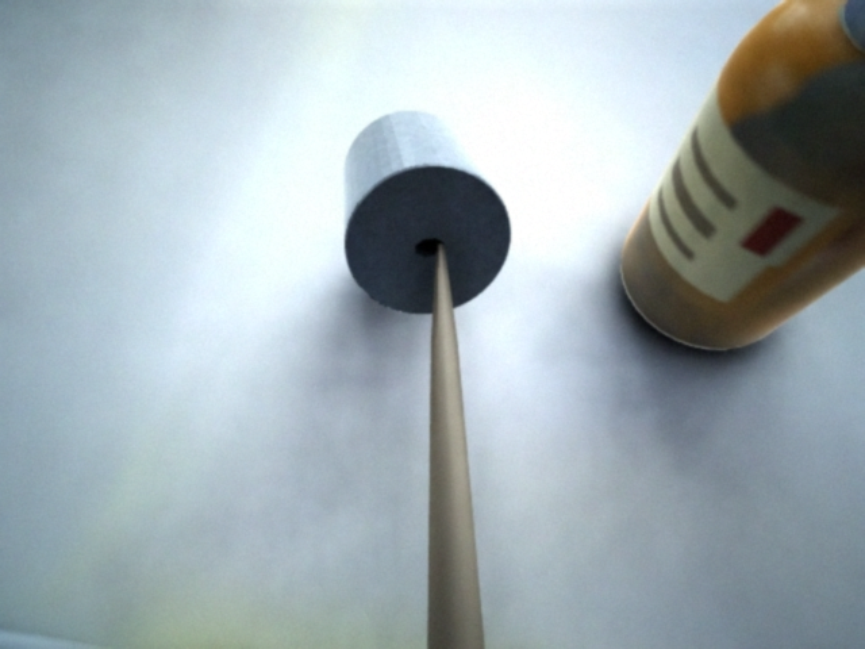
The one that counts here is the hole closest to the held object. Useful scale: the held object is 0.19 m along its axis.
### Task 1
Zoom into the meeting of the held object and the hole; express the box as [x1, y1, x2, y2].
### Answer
[370, 210, 510, 350]
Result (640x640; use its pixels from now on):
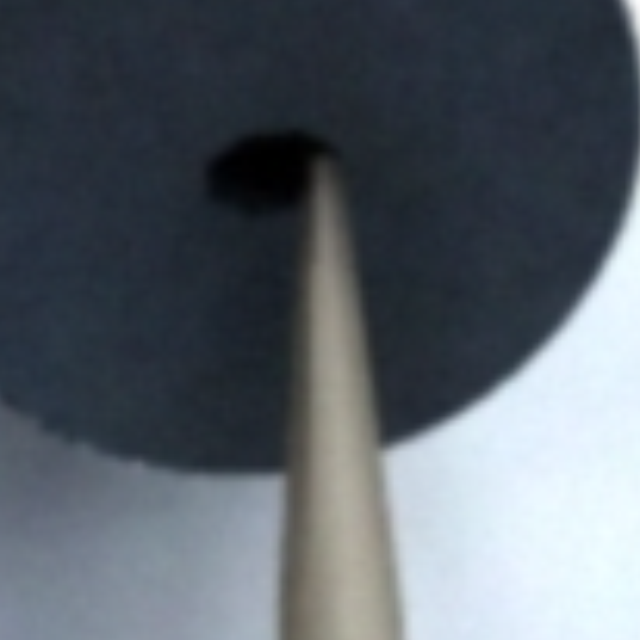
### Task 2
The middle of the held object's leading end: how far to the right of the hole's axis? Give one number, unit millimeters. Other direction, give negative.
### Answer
+3
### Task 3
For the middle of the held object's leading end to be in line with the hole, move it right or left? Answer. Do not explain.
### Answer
Left
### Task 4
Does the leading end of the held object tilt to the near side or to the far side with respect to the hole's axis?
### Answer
Near side
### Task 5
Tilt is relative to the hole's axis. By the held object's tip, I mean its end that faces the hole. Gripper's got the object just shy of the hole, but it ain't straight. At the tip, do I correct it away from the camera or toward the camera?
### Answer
Away
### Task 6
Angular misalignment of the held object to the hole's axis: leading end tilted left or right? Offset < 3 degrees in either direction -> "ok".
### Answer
Right
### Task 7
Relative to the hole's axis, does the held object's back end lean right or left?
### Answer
Left
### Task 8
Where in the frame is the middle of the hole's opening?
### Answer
(273, 173)
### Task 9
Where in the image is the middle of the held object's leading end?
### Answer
(323, 175)
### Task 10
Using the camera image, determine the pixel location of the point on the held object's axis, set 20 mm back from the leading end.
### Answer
(332, 401)
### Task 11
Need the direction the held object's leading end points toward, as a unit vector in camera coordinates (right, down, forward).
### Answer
[-0.01, -0.68, 0.73]
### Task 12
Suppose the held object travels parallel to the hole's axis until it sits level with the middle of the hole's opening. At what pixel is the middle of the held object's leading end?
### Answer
(317, 158)
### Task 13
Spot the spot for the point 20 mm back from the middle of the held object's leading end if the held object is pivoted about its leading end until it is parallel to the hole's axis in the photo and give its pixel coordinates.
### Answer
(388, 369)
